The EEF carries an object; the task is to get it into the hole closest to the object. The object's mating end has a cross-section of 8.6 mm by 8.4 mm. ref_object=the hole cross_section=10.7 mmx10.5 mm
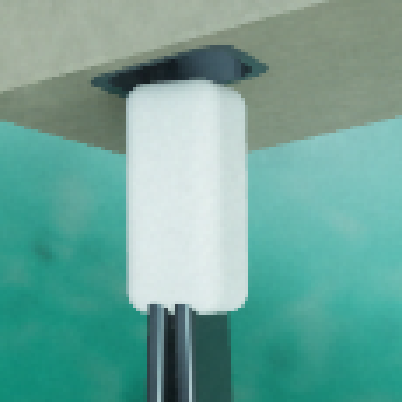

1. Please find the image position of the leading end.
[186, 85]
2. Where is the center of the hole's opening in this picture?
[181, 76]
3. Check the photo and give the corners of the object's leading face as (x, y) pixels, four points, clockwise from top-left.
[119, 82], [212, 74], [250, 88], [163, 95]
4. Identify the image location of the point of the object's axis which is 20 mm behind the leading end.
[189, 324]
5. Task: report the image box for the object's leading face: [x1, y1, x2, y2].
[119, 74, 250, 95]
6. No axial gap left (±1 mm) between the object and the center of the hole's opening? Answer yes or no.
yes
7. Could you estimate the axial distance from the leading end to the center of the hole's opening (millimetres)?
0.9 mm
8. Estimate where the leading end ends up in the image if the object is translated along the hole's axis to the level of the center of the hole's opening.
[184, 75]
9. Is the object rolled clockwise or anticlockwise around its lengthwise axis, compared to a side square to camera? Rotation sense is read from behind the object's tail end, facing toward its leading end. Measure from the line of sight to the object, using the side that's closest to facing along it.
anticlockwise
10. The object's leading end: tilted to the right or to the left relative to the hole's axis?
right
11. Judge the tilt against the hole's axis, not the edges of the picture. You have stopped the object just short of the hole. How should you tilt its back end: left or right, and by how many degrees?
Right, 8°
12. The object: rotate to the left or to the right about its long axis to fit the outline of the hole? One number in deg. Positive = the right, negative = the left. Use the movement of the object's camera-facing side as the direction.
2
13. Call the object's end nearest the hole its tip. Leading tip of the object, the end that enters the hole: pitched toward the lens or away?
Toward the lens
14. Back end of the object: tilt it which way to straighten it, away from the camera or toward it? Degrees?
Toward the camera, 5°
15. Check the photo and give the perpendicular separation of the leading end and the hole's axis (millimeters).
0.3 mm
